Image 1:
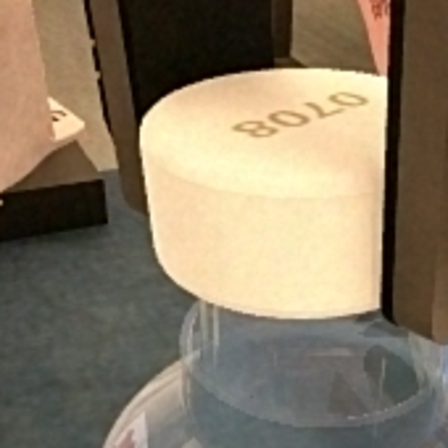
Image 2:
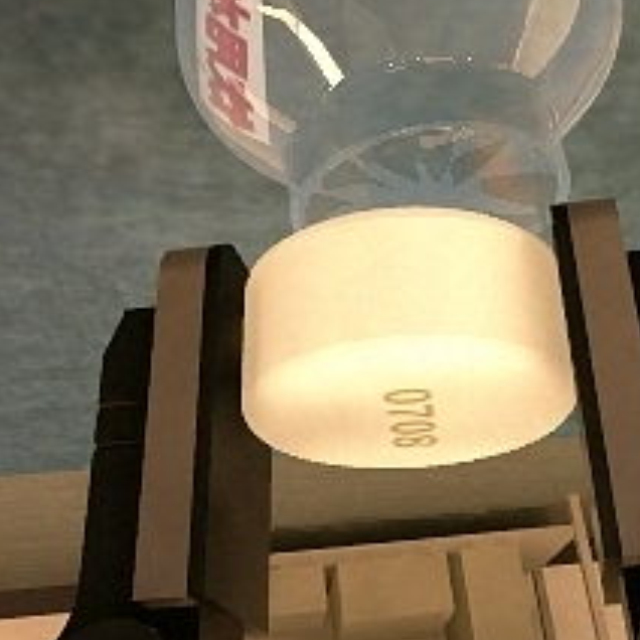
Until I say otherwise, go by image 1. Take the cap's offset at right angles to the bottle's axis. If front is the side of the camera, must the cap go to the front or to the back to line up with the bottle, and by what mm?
To the front, 4.5 mm.
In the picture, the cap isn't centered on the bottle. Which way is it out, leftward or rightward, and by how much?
Leftward, 2.2 mm
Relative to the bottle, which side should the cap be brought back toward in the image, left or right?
Right
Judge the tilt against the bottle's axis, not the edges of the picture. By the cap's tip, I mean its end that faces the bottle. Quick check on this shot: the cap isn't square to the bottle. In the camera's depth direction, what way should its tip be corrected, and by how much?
Away from the camera, 2.5°
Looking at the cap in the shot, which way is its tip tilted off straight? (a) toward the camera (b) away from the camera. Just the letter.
a
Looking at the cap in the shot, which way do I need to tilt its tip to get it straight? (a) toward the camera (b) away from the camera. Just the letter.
b
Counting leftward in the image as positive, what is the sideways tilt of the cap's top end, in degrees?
4.6°
